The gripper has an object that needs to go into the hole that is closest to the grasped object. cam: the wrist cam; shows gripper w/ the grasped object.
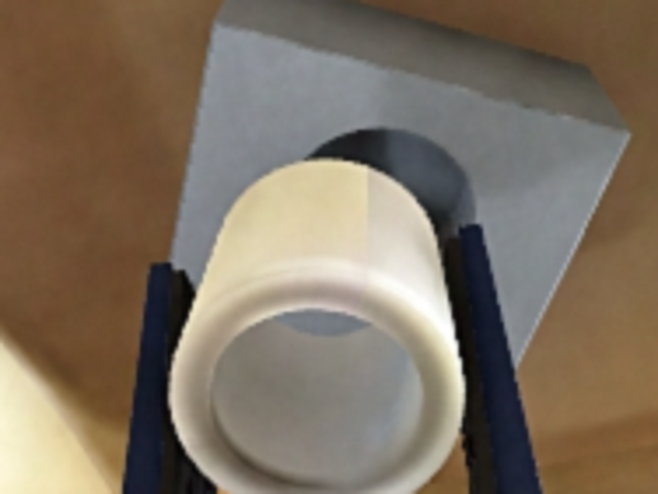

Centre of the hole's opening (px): [377, 221]
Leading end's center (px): [326, 265]
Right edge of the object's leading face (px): [438, 267]
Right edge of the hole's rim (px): [475, 222]
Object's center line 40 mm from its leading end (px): [317, 377]
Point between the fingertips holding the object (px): [322, 292]
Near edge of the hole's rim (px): [381, 127]
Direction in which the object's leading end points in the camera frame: [0.06, -0.50, 0.87]
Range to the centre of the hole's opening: 19.8 cm
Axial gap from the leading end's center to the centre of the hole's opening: 31.7 mm
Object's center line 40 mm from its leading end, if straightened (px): [316, 396]
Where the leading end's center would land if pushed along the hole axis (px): [332, 194]
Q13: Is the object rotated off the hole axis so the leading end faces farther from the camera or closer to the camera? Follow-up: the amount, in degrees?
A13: Farther, 5°
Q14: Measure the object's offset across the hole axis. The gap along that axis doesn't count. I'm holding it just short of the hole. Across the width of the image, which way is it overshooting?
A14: To the left.
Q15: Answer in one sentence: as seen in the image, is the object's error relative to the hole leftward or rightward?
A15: Its error is leftward.
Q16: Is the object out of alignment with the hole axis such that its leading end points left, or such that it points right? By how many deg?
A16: 0°
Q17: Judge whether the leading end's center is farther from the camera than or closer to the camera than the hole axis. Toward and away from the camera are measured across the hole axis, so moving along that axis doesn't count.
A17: Closer
